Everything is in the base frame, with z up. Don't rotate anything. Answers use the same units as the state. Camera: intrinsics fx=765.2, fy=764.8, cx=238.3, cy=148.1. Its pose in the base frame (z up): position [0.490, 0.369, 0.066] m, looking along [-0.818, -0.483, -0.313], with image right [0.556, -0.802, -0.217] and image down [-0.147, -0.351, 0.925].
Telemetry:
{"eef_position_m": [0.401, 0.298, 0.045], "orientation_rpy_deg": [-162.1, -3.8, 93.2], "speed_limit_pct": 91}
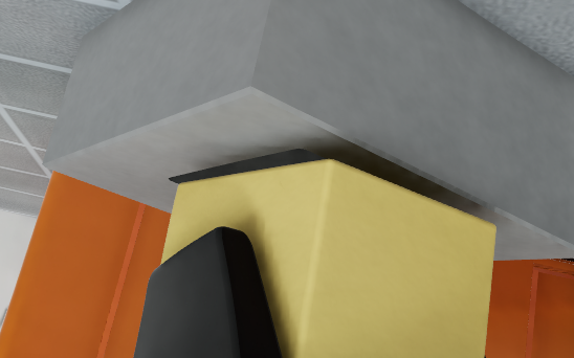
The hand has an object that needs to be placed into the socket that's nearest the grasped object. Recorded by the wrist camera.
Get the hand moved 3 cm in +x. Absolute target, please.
[0.431, 0.298, 0.045]
